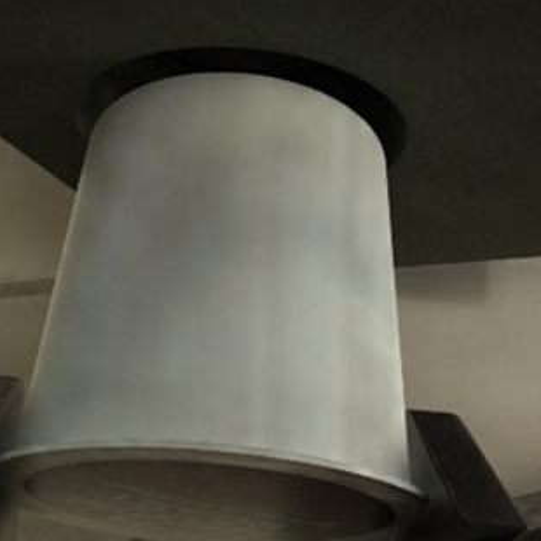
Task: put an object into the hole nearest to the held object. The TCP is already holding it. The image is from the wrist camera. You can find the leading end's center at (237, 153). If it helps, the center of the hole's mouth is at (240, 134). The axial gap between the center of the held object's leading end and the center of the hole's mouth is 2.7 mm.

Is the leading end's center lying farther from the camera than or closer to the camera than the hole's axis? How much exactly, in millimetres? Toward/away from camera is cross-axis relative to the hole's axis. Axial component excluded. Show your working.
Leading end at (237, 153), hole at (240, 134)
Gap along the axis ≈ 2.7 mm
Pushed straight in, it lands at (239, 133)
Its miss has a component of 1.0 px closer to the camera
Scale that way ≈ 3.64 px/mm
Offset = 1.0 / 3.64 = 0.3 mm
Answer: 0.3 mm closer
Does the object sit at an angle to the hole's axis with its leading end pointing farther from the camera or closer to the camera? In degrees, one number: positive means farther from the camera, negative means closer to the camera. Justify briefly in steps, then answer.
If it were straight, the object would be seen about 65° from end-on
It's seen about 59° from end-on
Its rear end leans 65 - 59 = 6° closer to the camera, so its leading end points farther from the camera
Answer: 6
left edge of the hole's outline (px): (75, 121)
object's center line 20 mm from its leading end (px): (225, 301)
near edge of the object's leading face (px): (244, 64)
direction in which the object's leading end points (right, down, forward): [0.08, -0.95, 0.31]
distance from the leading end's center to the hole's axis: 0.3 mm
